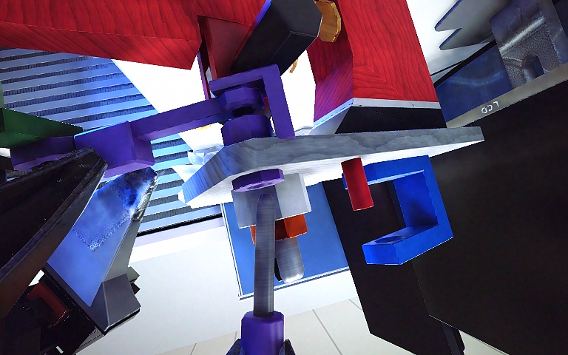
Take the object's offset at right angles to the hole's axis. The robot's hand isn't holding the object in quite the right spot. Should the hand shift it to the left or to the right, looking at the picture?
It should shift it to the left.
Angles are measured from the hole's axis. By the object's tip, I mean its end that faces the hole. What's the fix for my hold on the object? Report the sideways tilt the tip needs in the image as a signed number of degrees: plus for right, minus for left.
-14°
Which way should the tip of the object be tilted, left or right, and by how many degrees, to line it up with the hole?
Left, 14 degrees
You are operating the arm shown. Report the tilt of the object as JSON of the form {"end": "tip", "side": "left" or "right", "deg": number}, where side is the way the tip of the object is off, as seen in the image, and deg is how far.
{"end": "tip", "side": "right", "deg": 14}
